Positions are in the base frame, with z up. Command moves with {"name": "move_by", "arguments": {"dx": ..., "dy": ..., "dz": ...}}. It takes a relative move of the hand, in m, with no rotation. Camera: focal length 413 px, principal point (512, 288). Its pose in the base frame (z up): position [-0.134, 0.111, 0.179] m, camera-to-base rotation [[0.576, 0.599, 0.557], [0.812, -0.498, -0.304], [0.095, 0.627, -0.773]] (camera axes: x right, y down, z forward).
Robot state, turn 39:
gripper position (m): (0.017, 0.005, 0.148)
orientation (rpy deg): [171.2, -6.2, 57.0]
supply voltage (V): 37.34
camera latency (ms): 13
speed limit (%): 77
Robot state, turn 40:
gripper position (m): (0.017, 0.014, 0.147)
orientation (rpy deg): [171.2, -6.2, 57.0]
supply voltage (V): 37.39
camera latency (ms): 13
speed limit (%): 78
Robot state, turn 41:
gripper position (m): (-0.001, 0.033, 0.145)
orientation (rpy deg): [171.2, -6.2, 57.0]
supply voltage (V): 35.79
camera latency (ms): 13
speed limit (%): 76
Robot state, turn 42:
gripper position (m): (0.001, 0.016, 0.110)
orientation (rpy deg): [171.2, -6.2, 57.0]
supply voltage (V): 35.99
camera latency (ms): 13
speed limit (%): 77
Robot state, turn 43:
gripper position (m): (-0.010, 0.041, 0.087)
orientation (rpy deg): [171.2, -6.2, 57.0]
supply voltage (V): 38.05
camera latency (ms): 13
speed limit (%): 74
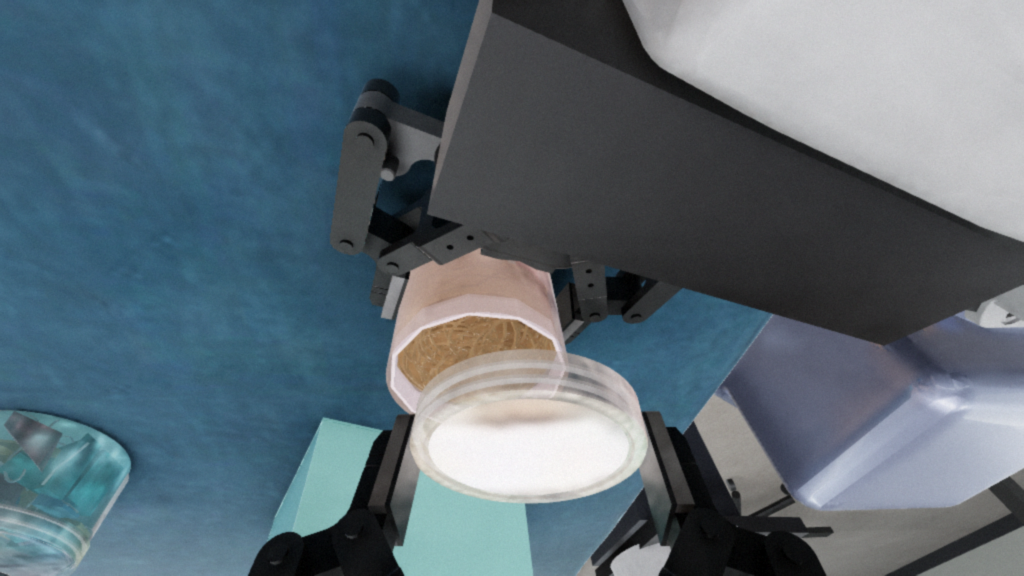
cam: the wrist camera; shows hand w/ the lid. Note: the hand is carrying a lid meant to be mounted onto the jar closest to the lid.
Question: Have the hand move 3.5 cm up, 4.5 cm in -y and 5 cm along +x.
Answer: {"name": "move_by", "arguments": {"dx": 0.050, "dy": -0.045, "dz": 0.035}}

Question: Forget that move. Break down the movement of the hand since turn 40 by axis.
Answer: (-0.027, 0.027, -0.060)

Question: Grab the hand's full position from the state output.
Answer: (-0.010, 0.041, 0.087)
